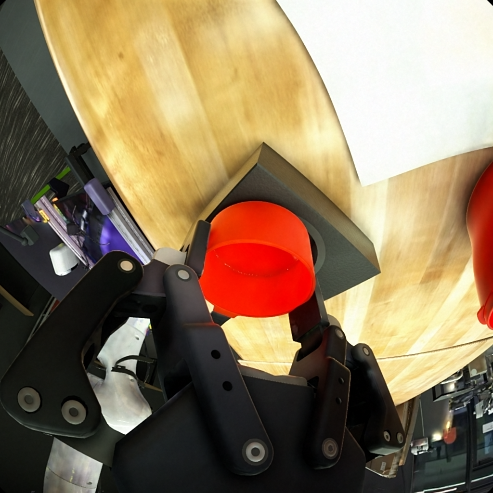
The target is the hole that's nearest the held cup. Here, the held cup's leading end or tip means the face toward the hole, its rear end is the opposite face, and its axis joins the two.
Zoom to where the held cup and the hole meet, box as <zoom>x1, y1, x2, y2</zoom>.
<zoom>160, 130, 360, 330</zoom>
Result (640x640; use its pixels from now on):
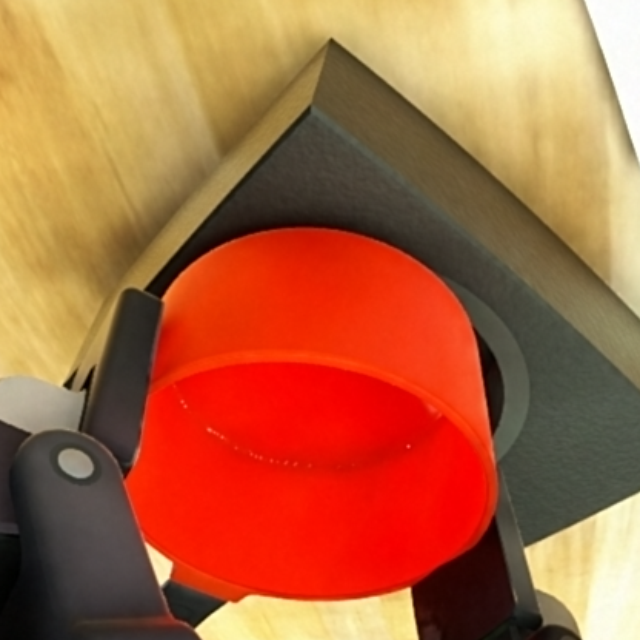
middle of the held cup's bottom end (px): (313, 360)
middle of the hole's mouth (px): (344, 400)
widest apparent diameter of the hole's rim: 317 px
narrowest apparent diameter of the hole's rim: 217 px
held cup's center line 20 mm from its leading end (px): (303, 441)
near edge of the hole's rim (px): (367, 275)
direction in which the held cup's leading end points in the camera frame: [0.12, -0.68, 0.72]
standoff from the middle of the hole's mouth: 5.9 mm
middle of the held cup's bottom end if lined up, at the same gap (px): (341, 421)
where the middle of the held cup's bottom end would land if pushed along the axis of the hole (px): (317, 338)
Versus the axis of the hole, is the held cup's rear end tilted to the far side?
no
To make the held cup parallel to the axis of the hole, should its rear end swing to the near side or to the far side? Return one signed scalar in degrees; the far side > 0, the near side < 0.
2
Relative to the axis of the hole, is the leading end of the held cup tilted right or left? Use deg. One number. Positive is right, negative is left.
-3
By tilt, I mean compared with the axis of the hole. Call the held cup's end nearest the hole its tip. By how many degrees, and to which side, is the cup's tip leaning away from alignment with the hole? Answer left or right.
3 degrees, left
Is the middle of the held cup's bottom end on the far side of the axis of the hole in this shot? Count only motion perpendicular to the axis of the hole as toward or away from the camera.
no
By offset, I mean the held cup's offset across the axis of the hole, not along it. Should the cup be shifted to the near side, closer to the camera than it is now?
No
